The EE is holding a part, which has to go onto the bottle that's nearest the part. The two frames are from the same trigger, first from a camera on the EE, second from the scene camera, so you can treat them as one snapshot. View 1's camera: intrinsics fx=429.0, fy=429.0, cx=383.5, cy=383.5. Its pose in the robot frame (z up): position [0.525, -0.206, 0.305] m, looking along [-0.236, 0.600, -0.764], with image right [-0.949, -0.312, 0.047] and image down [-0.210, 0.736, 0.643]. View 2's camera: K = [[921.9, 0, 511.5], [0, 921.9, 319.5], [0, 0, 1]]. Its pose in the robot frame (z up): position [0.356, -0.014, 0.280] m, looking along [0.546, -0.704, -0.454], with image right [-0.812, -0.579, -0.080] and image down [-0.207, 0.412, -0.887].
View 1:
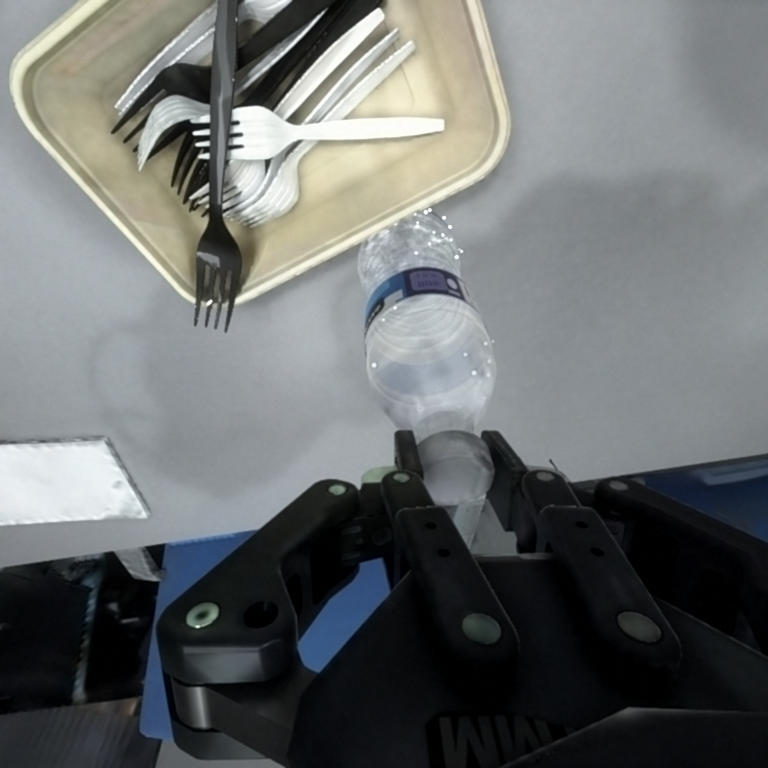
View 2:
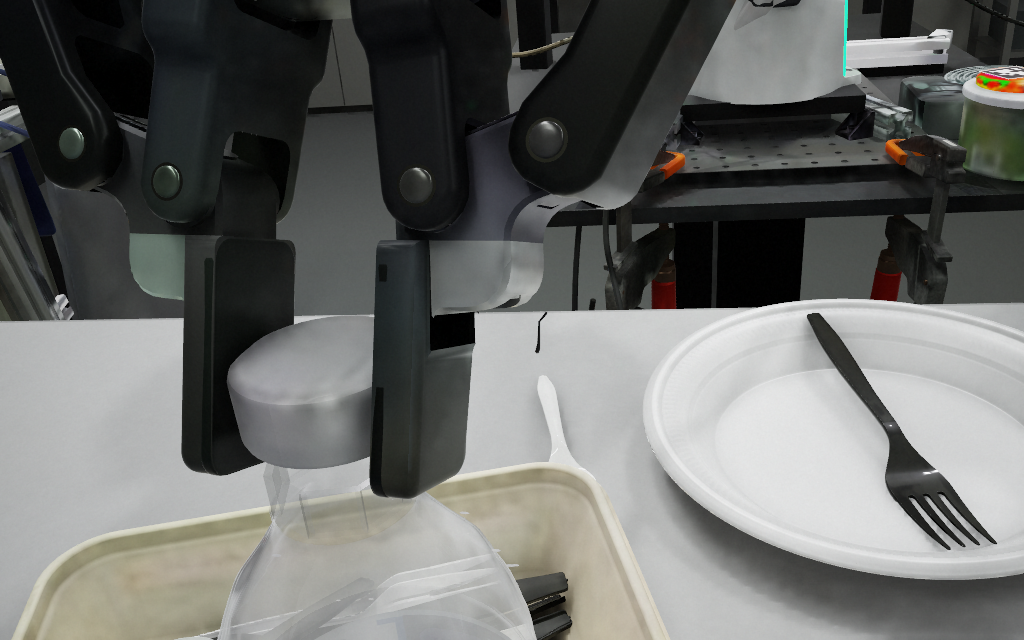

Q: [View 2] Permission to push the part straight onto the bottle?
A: No. Shift the part 1.9 mm closer to the camera. Then slide it straight on.
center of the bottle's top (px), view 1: x=447, y=449
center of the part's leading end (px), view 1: x=449, y=456
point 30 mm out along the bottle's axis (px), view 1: x=462, y=517
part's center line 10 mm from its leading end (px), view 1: x=453, y=477
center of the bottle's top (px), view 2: x=337, y=451
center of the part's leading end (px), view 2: x=334, y=418
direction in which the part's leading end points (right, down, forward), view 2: [0.09, 0.89, 0.44]
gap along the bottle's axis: 5.1 mm
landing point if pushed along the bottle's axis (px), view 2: x=339, y=444
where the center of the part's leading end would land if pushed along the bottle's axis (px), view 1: x=446, y=446
